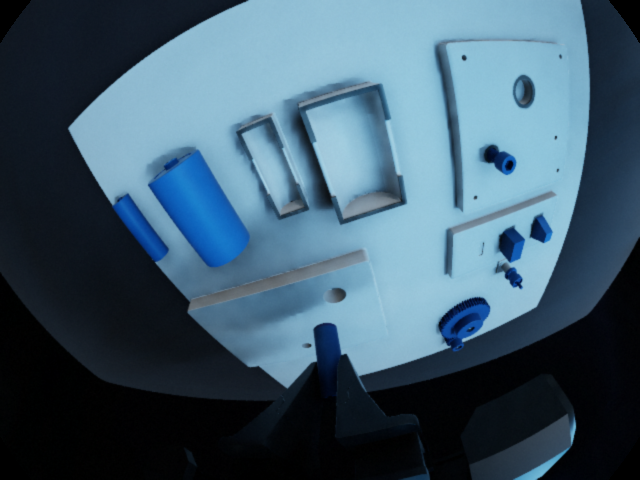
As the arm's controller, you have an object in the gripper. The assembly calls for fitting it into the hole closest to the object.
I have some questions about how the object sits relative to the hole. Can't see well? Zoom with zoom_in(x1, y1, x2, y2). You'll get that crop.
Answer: zoom_in(250, 260, 430, 440)
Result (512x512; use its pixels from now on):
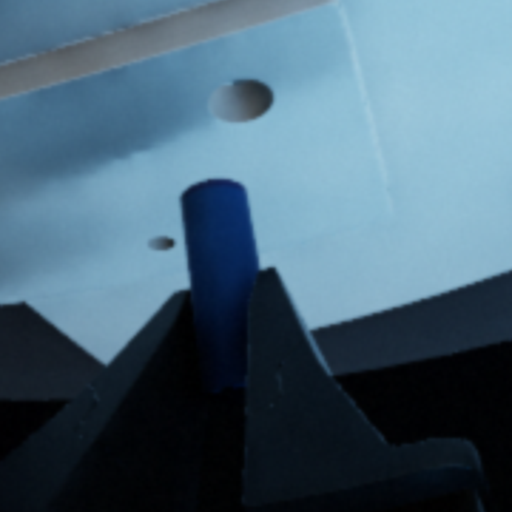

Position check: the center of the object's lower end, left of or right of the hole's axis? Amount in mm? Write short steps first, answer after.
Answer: Leading end at (213, 194), hole at (241, 102)
Gap along the axis ≈ 26.3 mm
Pushed straight in, it lands at (203, 110)
Its miss has a component of 38.7 px left
Scale that way ≈ 3.9 px/mm
Offset = 38.7 / 3.9 = 9.9 mm
=> Left, 9.9 mm

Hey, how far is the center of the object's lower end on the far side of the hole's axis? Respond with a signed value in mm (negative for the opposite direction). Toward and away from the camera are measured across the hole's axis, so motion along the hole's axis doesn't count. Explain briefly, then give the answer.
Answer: Leading end at (213, 194), hole at (241, 102)
Gap along the axis ≈ 26.3 mm
Pushed straight in, it lands at (203, 110)
Its miss has a component of 3.3 px away from the camera
Scale that way ≈ 2.5 px/mm
Offset = 3.3 / 2.5 = 1.3 mm
=> 1.3

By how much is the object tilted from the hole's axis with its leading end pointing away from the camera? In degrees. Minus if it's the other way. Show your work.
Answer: Leading end at (213, 194)
30 mm back along its center line: (230, 312)
If it were straight, that would be at (226, 309)
The difference has a component of 4.1 px away from the camera
At about 1.9 px/mm, that's 4.1 / 1.9 = 2.2 mm
Its rear end leans asin(2.2 / 30) = 4° that way, so its leading end points toward the camera
=> -4
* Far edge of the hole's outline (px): (243, 122)
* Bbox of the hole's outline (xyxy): [208, 80, 273, 122]
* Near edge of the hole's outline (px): (238, 80)
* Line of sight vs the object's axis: 60 degrees
